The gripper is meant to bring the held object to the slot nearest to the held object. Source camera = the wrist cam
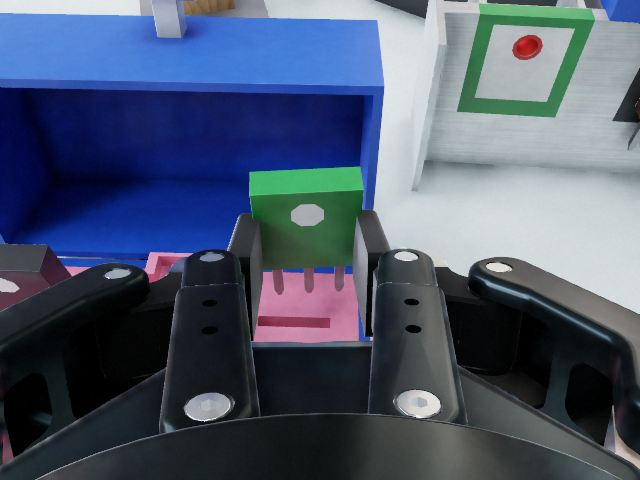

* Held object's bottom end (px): [309, 292]
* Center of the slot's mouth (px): [294, 322]
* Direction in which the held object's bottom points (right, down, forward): [0.00, 0.62, 0.78]
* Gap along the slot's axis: 8 mm
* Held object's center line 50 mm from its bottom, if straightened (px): [306, 191]
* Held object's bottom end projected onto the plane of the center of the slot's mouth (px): [309, 304]
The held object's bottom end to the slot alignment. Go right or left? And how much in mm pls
Left, 6 mm
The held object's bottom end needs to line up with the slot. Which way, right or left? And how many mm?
Left, 6 mm
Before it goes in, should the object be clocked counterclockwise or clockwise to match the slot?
clockwise
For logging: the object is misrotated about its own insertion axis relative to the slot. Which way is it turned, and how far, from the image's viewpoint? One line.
counterclockwise 6 degrees
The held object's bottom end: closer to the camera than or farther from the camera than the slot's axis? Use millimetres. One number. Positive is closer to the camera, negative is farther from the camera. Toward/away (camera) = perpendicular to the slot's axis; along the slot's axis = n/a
-7
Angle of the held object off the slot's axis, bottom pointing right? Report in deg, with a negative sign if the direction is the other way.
0
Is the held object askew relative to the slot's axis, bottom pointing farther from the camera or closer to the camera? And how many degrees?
0°
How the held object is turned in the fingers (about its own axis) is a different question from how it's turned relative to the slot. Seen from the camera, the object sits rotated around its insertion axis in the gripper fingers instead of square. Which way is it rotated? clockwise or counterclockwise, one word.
counterclockwise
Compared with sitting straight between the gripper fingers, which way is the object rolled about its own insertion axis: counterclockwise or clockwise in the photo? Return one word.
counterclockwise
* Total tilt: 0°
